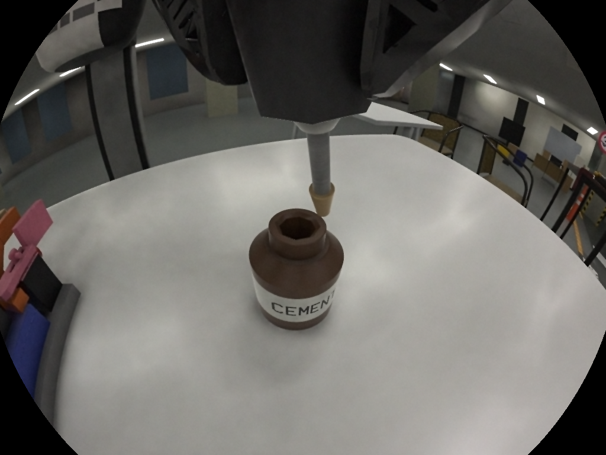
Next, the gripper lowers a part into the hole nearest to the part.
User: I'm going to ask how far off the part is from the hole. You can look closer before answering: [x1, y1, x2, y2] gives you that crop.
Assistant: [250, 100, 410, 260]
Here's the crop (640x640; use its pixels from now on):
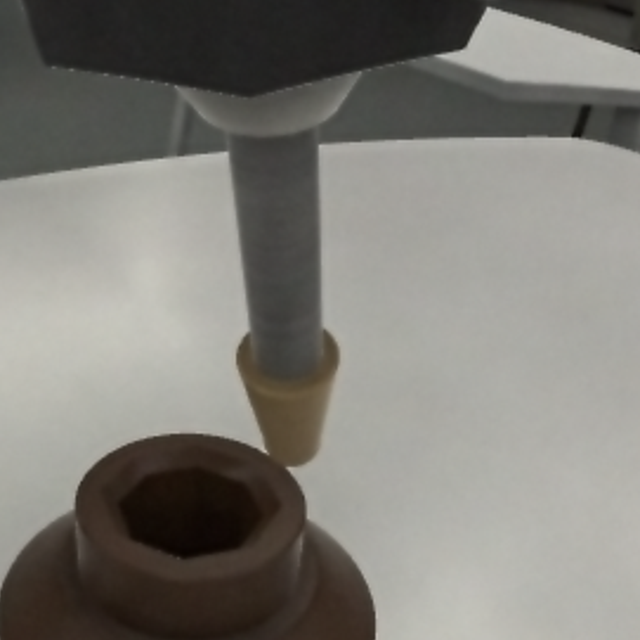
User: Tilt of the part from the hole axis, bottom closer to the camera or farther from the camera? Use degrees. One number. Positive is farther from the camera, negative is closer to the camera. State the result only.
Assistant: 23
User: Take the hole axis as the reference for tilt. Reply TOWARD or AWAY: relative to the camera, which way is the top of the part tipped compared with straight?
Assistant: TOWARD
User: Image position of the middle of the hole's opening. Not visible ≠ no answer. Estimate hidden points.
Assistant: x=190, y=498
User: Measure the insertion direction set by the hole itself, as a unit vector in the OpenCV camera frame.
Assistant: [-0.05, 0.77, 0.63]
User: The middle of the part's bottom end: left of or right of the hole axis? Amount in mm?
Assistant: right, 8.8 mm
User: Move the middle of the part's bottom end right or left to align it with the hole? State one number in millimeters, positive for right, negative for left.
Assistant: -8.8
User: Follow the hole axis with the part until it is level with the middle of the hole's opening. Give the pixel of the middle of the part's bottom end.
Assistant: x=282, y=537
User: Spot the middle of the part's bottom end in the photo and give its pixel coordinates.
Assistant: x=293, y=453
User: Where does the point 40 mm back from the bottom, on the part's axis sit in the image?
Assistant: x=262, y=22
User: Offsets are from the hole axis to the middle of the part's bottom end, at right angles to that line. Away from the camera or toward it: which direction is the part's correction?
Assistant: Away from the camera.
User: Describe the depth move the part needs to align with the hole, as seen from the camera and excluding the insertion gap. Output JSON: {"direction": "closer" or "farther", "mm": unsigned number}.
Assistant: {"direction": "farther", "mm": 4.5}
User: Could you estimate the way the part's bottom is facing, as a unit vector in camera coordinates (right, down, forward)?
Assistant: [0.11, 0.47, 0.87]
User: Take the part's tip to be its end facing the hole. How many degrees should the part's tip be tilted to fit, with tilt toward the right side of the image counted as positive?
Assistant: -7°
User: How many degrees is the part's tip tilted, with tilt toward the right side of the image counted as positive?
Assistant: 7°
